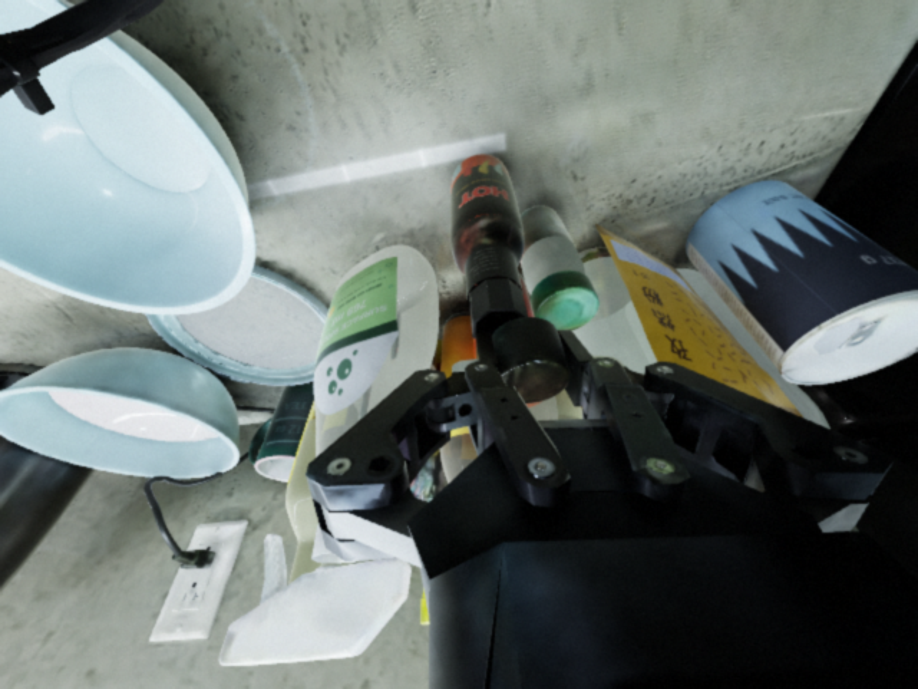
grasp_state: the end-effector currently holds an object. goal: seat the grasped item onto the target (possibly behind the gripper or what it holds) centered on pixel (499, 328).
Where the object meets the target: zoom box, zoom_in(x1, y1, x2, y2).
zoom_in(450, 280, 600, 430)
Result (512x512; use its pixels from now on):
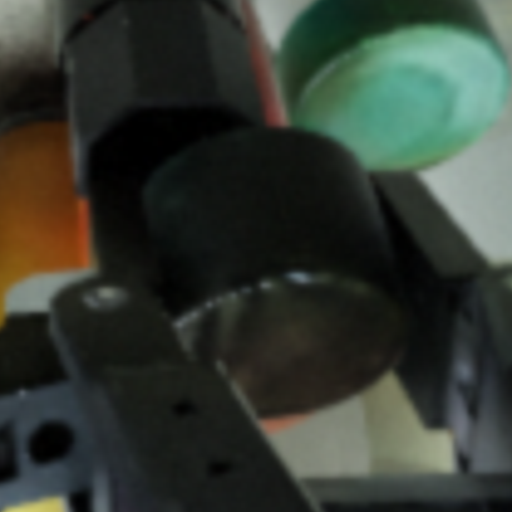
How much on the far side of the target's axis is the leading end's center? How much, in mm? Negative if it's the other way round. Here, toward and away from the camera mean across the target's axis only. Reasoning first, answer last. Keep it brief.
Leading end at (250, 210), target at (170, 166)
Gap along the axis ≈ 4.5 mm
Pushed straight on, it lands at (245, 187)
Its miss has a component of 33.9 px to the far side
Scale that way ≈ 4.56 px/mm
Offset = 33.9 / 4.56 = 7.4 mm
Answer: 7.4
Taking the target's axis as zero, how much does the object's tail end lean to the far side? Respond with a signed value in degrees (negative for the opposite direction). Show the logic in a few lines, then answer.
If it were straight, the object would be seen about 50° from end-on
It's seen about 49° from end-on
Its tail end leans 50 - 49 = 1° to the near side, so its leading end points to the far side
Answer: -1
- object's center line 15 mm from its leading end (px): (268, 291)
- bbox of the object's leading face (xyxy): [132, 124, 370, 283]
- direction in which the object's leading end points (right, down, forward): [-0.03, -0.75, 0.67]
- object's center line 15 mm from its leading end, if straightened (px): (268, 292)
